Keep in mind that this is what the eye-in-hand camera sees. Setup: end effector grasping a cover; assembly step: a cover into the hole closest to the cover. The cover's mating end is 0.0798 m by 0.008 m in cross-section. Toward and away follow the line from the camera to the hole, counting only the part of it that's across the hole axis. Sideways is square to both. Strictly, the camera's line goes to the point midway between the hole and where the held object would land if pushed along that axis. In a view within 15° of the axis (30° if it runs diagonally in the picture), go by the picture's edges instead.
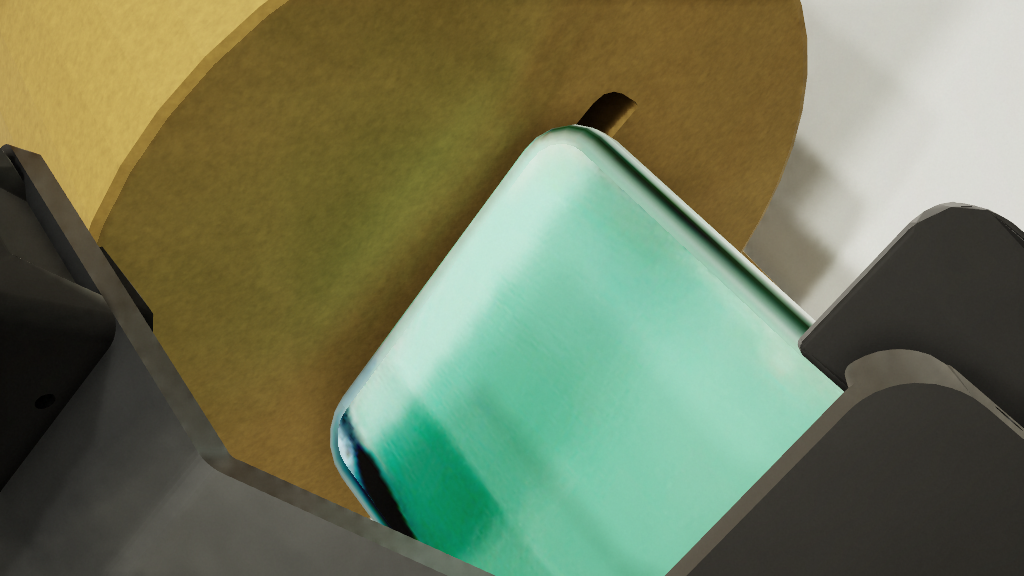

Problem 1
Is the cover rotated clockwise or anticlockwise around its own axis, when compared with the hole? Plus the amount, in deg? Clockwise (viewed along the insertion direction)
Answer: 1° anticlockwise

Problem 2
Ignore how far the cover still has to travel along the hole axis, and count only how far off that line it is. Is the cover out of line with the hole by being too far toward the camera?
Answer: Yes

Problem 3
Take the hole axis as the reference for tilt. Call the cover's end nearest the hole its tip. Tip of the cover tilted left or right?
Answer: Left

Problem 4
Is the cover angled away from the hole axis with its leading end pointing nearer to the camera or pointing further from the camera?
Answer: Nearer

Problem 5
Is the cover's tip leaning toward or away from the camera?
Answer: It's leaning toward the camera.
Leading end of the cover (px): (436, 278)
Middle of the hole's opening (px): (485, 262)
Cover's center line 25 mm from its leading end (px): (519, 372)
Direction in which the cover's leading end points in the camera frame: [-0.60, -0.64, 0.48]
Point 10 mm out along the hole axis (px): (511, 297)
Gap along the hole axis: 5 mm
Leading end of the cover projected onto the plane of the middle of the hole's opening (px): (424, 261)
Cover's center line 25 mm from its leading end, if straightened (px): (505, 375)
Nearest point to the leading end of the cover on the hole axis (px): (497, 278)
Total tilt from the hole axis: 7°
